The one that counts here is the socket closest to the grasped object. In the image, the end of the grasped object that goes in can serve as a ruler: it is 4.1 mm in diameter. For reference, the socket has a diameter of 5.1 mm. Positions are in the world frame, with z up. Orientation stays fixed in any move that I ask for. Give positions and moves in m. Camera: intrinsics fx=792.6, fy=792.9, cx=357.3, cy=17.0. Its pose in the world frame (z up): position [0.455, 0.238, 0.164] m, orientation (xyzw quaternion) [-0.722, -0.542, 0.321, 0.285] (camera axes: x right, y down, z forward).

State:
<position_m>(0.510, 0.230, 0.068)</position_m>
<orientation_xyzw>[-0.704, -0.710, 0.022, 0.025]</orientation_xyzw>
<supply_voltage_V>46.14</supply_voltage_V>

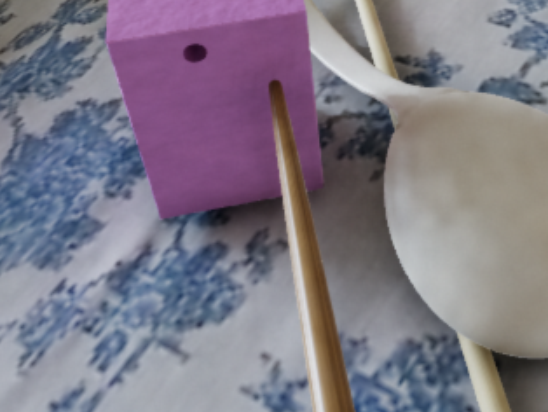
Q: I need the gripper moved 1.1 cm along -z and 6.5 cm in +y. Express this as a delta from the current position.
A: (0.000, 0.065, -0.011)
